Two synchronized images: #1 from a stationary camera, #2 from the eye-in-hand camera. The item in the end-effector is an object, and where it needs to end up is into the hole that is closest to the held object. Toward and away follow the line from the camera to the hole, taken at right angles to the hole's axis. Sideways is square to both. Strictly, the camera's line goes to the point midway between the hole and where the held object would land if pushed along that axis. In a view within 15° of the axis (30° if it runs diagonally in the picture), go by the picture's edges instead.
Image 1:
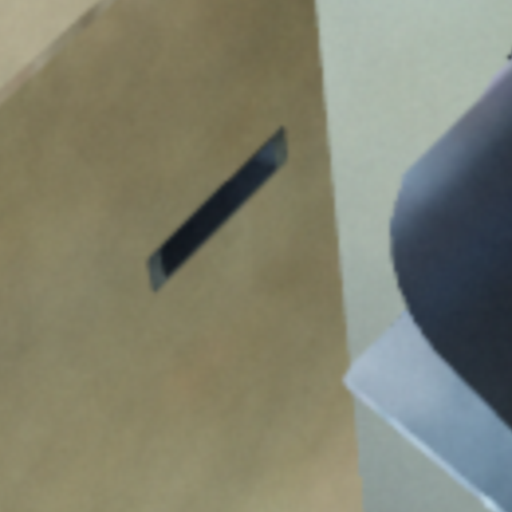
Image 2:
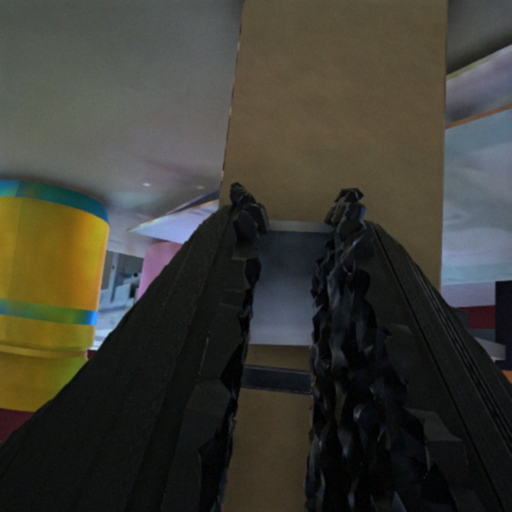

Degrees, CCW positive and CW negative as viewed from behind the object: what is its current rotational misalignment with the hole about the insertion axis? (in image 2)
5°
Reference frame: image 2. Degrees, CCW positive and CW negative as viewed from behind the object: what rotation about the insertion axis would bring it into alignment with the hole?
-5°
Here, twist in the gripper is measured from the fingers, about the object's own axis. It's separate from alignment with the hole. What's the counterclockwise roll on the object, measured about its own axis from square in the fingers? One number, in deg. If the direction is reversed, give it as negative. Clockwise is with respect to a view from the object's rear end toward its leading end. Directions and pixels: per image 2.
6
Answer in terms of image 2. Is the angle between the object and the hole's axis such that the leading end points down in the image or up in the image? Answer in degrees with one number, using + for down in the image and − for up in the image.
19
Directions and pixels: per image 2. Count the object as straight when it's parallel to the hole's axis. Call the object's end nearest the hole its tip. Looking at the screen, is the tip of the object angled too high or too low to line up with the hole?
Too low
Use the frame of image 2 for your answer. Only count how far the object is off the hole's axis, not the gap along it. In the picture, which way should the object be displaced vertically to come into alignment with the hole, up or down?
Down
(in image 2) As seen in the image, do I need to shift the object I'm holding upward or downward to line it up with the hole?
downward
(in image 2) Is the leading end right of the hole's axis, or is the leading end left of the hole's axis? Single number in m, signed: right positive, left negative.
-0.001
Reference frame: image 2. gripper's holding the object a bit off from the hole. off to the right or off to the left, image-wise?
to the left
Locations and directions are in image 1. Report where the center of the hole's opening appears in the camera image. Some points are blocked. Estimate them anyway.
(219, 208)
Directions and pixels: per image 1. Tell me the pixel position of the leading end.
(391, 325)
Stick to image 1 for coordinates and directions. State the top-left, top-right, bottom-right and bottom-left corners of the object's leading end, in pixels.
(442, 269), (439, 277), (339, 382), (342, 375)
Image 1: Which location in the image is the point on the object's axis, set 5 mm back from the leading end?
(442, 368)
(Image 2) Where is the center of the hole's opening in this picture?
(277, 379)
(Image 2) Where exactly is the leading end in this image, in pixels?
(272, 340)
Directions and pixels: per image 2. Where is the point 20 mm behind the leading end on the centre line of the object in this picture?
(286, 277)
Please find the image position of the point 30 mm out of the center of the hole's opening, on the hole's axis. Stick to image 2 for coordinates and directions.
(285, 377)
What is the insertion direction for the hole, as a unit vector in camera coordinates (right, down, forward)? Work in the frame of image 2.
[0.00, 0.23, 0.97]
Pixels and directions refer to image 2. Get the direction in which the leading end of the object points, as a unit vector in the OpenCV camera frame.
[-0.06, 0.53, 0.85]
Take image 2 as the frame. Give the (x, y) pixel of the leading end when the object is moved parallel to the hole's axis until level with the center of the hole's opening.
(270, 347)
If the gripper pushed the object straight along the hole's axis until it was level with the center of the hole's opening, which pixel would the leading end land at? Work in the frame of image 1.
(239, 240)
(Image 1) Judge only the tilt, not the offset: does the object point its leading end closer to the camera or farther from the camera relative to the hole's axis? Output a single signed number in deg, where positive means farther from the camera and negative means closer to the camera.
-15
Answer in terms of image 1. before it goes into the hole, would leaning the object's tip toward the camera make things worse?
yes
